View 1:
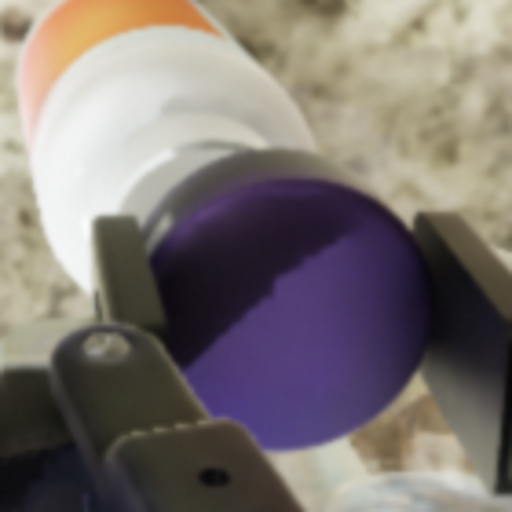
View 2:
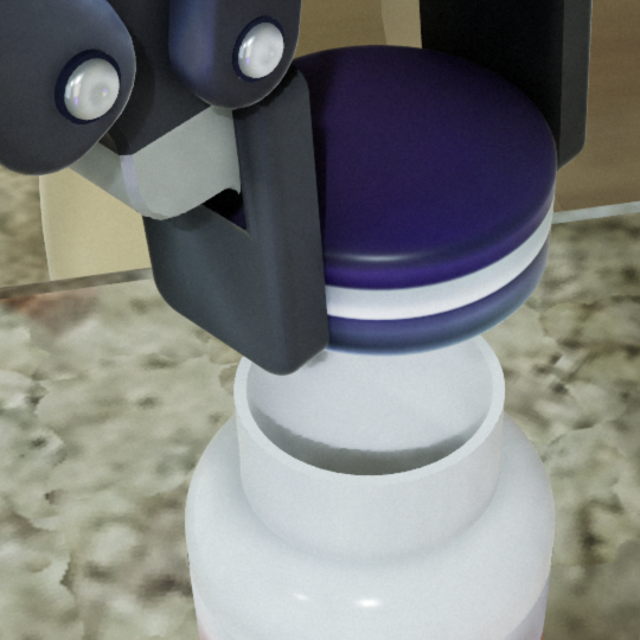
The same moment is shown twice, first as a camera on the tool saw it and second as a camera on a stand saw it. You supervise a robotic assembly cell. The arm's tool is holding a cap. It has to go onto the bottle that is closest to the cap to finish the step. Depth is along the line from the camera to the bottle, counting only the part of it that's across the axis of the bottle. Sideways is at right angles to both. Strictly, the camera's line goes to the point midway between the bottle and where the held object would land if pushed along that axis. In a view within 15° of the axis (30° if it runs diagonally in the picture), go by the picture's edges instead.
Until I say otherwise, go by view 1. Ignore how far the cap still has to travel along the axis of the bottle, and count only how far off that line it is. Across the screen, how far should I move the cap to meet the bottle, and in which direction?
5.0 mm to the left
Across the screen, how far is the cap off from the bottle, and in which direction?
5.0 mm to the right
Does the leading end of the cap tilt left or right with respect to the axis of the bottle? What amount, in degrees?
1 deg right
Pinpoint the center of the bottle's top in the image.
[207, 241]
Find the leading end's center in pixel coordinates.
[264, 277]
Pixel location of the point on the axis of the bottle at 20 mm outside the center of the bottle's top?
[235, 296]
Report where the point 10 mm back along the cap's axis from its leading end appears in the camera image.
[281, 309]
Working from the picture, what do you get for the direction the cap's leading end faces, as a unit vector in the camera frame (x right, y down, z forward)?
[-0.06, -0.28, 0.96]
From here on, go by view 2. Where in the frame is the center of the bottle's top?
[370, 383]
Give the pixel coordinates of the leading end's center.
[380, 241]
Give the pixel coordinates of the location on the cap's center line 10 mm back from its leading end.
[379, 173]
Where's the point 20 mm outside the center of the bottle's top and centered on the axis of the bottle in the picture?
[368, 261]
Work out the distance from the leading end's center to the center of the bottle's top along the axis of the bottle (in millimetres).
19.0
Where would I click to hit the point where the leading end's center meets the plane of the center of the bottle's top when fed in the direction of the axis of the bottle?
[381, 357]
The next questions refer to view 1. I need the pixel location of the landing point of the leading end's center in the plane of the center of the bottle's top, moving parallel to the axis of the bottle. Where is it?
[235, 227]
